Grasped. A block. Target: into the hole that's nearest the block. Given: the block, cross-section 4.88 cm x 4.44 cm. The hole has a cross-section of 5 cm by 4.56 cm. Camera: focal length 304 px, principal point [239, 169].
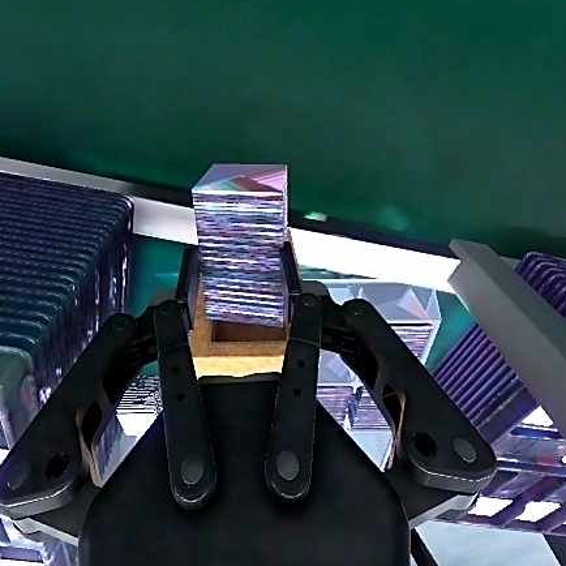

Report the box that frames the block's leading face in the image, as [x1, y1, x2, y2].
[205, 272, 287, 327]
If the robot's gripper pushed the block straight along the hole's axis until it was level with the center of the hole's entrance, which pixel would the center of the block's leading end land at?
[249, 304]
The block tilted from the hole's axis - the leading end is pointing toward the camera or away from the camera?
toward
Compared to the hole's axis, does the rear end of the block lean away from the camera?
yes
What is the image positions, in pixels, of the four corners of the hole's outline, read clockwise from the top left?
[215, 284], [282, 282], [291, 340], [210, 342]
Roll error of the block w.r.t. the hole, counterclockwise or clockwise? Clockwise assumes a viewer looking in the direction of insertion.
clockwise
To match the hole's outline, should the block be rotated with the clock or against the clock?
against
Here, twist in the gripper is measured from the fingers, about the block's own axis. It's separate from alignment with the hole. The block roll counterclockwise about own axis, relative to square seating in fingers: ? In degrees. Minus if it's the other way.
-12
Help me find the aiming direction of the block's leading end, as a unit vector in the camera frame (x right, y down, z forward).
[0.05, 0.94, 0.33]
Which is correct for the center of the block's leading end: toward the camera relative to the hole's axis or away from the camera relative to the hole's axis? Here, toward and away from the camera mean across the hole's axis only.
away
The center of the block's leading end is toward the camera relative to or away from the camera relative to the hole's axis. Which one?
away
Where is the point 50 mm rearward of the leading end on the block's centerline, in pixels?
[246, 233]
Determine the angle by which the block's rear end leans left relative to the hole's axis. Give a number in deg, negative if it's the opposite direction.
1
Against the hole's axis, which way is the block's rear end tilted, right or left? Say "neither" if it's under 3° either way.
neither
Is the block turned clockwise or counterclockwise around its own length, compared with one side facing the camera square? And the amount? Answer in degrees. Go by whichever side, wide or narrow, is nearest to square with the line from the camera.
clockwise, 12°
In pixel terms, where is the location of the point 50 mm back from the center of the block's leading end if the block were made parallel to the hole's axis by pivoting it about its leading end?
[248, 238]
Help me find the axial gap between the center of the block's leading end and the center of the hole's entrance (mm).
7 mm
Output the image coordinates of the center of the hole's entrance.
[250, 309]
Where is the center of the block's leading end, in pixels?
[249, 296]
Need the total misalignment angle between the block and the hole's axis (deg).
7°
